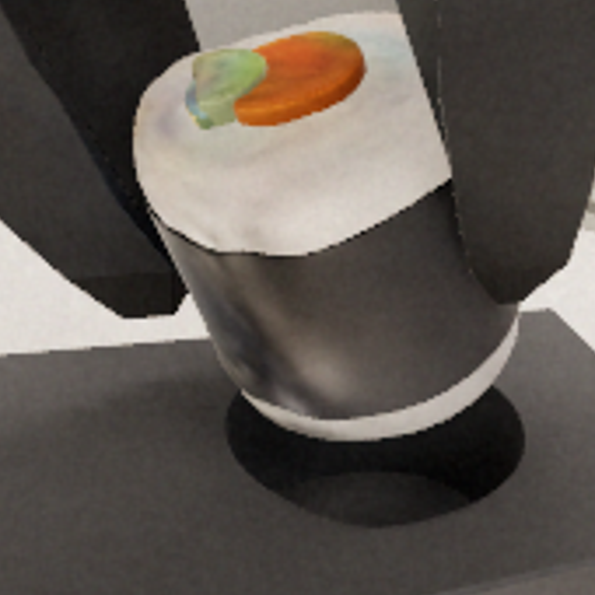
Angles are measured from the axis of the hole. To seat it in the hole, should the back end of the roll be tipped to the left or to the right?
right

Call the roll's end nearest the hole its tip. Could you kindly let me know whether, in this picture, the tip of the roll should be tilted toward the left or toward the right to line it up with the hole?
The tip should be tilted toward the left.

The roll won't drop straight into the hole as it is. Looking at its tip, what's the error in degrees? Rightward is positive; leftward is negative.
+16°

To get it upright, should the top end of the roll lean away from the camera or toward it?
away
